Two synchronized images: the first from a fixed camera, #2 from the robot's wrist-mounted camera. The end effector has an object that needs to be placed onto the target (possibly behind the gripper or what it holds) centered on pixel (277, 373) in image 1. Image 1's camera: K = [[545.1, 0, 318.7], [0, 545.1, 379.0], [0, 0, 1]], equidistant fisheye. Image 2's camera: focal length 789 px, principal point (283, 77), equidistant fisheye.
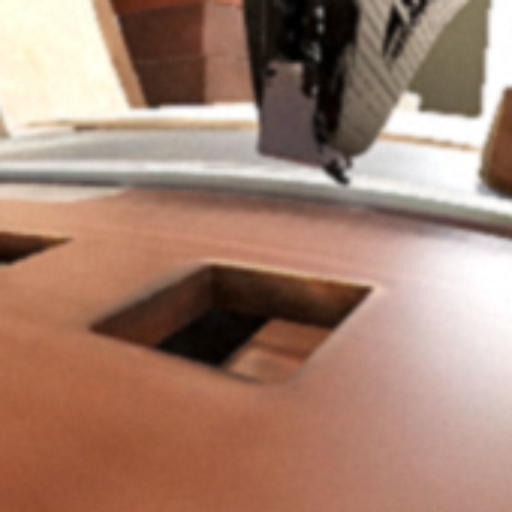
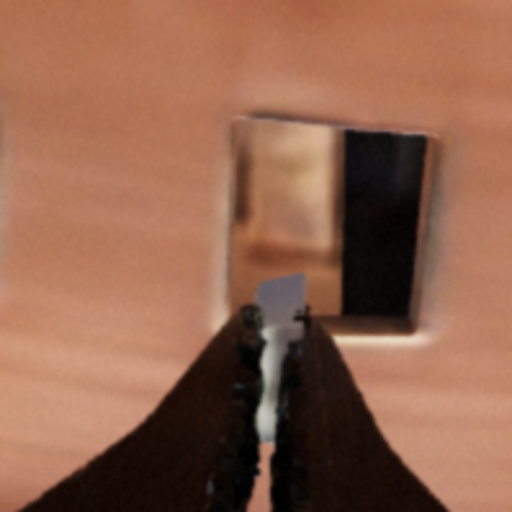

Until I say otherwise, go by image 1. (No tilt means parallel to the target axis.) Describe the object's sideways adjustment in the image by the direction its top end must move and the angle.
Left, 5°
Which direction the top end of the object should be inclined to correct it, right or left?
It should be inclined to the left.
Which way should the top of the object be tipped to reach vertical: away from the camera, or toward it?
toward
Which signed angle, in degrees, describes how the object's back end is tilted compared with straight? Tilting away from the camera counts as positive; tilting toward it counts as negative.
+10°
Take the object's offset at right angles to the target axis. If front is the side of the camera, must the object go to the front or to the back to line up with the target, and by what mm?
To the front, 6.9 mm.
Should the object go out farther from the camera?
No
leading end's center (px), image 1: (306, 163)
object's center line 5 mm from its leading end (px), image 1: (311, 129)
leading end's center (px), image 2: (277, 329)
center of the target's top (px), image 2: (287, 216)
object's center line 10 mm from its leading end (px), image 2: (272, 375)
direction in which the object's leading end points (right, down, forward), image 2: [0.05, -0.28, 0.96]
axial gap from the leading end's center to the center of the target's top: 29.9 mm
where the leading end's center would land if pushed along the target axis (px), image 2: (283, 259)
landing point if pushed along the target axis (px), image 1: (299, 352)
